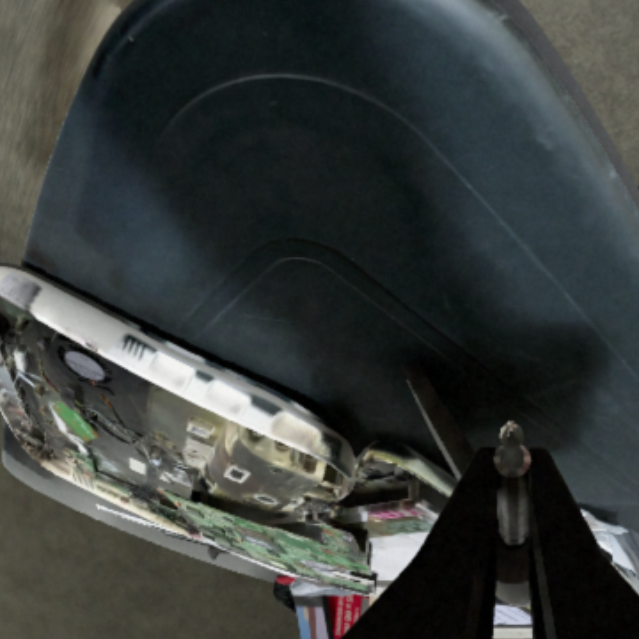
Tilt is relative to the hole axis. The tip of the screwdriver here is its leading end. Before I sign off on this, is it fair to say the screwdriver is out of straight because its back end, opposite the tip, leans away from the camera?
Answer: No
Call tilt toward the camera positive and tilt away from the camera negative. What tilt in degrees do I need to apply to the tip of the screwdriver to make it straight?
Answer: +5°
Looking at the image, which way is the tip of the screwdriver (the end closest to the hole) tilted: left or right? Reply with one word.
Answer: left
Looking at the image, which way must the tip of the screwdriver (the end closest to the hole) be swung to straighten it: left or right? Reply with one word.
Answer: right
